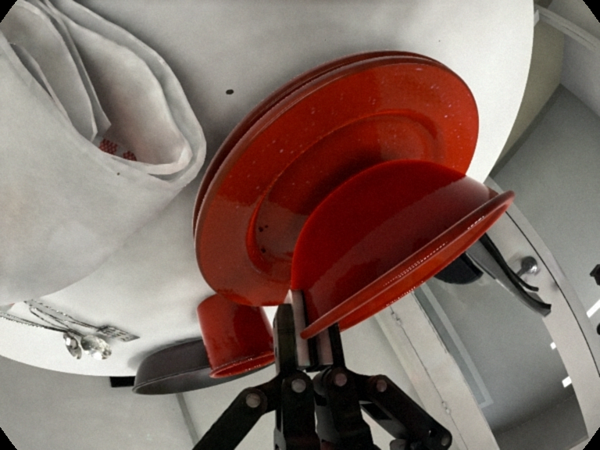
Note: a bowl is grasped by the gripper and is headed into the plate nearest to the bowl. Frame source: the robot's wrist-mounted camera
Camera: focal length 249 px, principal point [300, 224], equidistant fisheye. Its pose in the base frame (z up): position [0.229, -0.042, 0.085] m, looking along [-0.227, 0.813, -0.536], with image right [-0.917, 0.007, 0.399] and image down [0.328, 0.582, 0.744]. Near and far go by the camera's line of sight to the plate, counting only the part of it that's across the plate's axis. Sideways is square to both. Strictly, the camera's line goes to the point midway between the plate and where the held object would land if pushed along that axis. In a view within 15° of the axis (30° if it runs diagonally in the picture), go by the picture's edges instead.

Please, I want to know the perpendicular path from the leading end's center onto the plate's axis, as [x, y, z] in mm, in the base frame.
[-18.1, 19.0, 0.0]
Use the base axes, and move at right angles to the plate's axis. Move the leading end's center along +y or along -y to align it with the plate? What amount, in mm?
19.0 mm +y
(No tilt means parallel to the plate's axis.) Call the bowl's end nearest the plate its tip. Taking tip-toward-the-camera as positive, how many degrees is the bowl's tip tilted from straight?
4 degrees
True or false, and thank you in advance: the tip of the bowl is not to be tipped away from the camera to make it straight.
False
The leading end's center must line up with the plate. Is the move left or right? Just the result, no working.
Right
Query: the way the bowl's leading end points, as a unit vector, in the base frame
[0.04, -0.05, -1.00]
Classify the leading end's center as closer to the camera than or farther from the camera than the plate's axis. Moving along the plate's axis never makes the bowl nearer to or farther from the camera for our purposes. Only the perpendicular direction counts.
Closer
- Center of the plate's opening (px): [373, 216]
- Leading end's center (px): [361, 211]
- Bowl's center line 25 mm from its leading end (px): [381, 239]
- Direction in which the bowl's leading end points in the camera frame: [-0.43, -0.76, 0.48]
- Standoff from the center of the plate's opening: 3.8 mm
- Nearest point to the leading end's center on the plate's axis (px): [375, 219]
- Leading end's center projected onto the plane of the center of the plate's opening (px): [358, 208]
